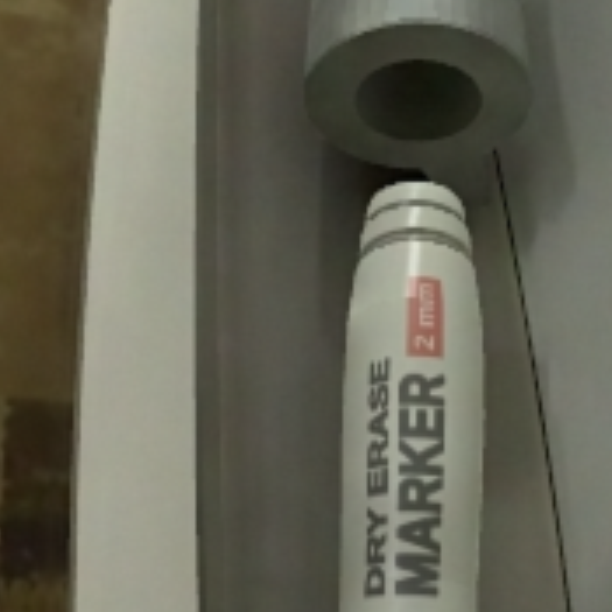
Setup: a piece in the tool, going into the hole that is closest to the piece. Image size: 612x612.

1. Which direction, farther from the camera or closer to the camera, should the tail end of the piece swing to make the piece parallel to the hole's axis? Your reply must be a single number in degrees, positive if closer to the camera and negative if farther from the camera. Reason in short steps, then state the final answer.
Leading end at [415, 210]
50 mm back along its center line: [409, 577]
If it were straight, that would be at [409, 584]
The difference has a component of 5.9 px closer to the camera
At about 1.65 px/mm, that's 5.9 / 1.65 = 3.6 mm
Its tail end leans asin(3.6 / 50) = 4° that way, so its leading end points farther from the camera
=> -4

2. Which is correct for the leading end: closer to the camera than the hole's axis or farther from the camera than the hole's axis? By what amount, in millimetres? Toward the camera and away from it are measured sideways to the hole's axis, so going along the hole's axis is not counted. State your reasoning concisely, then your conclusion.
Leading end at [415, 210], hole at [418, 102]
Gap along the axis ≈ 19.5 mm
Pushed straight in, it lands at [414, 99]
Its miss has a component of 3.1 px closer to the camera
Scale that way ≈ 4.34 px/mm
Offset = 3.1 / 4.34 = 0.7 mm
=> Closer, 0.7 mm

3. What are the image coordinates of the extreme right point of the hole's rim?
[482, 102]

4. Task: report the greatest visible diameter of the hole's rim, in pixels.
127 px

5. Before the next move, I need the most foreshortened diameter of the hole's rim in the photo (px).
81 px

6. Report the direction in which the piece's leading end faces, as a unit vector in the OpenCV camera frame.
[0.07, -0.77, 0.63]

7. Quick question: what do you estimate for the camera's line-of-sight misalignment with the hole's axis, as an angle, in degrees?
50°

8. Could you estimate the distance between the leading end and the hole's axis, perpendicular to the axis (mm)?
0.9 mm
